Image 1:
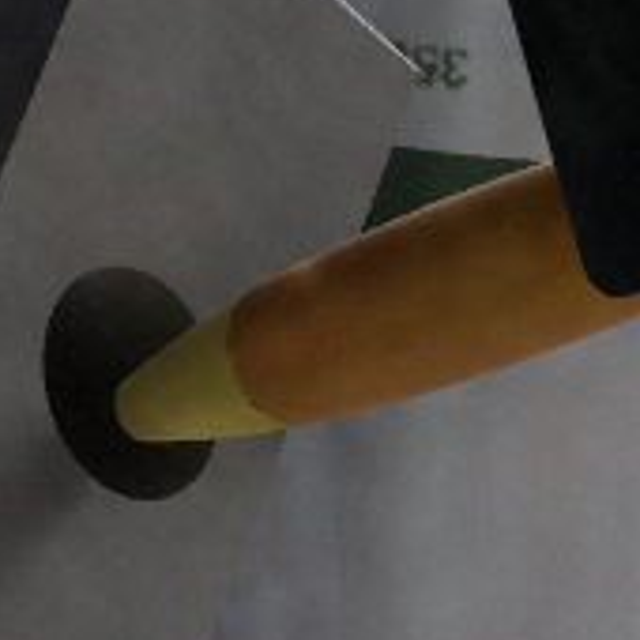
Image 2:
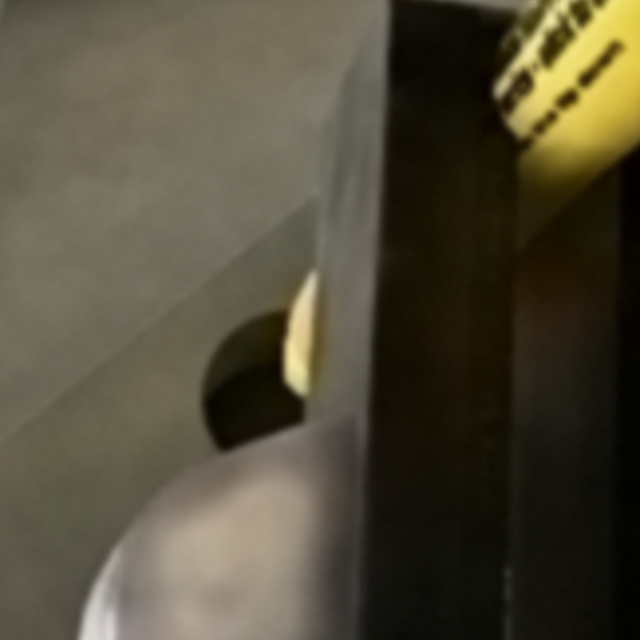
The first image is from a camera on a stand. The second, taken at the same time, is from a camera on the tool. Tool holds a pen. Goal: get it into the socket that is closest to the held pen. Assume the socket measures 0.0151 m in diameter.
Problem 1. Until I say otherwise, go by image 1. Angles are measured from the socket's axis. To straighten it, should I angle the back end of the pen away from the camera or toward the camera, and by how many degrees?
Away from the camera, 6 degrees
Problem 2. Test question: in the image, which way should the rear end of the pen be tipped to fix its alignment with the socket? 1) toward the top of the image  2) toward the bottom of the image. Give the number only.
2
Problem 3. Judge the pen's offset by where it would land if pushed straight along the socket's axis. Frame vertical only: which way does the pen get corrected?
Toward the top
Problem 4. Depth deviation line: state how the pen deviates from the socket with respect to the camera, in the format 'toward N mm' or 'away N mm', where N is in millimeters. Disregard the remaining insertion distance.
toward 1.3 mm
